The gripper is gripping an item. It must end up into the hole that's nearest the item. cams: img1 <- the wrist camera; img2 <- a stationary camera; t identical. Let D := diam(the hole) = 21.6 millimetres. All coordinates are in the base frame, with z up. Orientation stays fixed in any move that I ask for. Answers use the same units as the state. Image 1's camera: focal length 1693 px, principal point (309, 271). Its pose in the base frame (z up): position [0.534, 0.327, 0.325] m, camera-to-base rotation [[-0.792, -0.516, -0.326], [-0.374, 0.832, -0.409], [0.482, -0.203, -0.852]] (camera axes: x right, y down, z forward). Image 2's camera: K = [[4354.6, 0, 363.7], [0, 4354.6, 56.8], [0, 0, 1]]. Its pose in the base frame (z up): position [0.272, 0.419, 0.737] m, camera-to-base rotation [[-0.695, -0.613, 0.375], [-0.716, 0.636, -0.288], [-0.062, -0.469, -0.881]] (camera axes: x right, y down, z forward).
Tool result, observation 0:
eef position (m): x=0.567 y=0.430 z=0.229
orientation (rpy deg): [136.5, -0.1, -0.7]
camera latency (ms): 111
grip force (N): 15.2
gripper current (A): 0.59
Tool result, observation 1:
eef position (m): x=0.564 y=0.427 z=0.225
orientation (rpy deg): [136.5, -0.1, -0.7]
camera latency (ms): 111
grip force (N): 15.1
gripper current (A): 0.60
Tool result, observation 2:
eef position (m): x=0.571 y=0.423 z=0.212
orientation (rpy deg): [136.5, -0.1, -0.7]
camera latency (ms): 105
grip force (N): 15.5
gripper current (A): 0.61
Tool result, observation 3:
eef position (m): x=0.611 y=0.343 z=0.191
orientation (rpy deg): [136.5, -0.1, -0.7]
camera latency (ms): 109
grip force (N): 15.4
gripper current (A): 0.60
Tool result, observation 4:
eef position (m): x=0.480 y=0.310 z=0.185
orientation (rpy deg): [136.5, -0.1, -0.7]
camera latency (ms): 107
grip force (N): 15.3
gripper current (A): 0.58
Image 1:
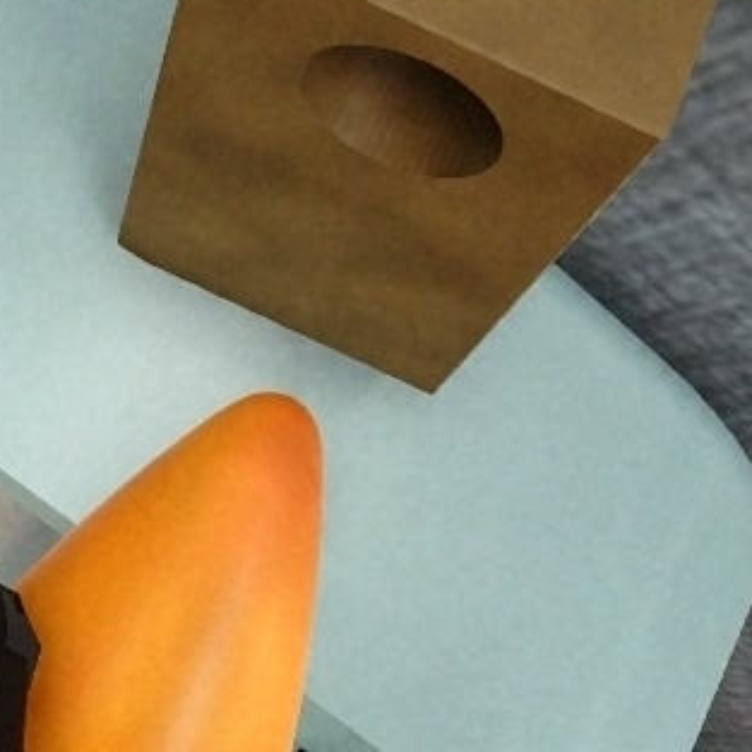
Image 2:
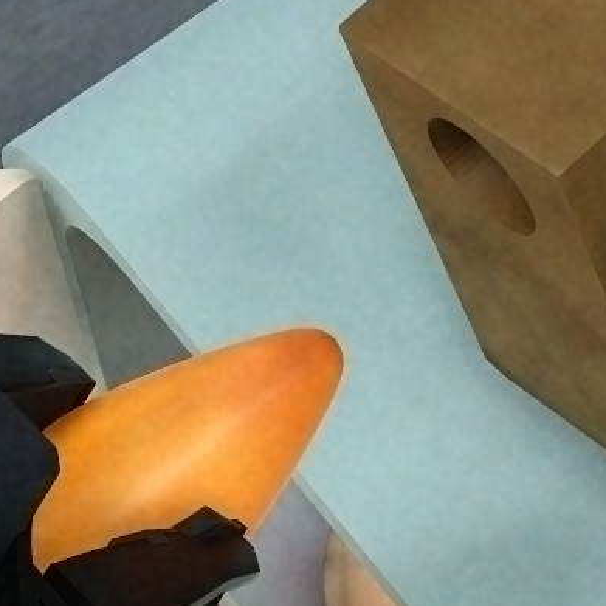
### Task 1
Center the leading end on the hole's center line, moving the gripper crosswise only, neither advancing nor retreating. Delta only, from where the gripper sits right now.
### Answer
x=0.003 y=0.000 z=0.002
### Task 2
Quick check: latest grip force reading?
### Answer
15.3 N
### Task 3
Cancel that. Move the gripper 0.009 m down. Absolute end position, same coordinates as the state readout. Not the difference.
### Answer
x=0.480 y=0.310 z=0.176
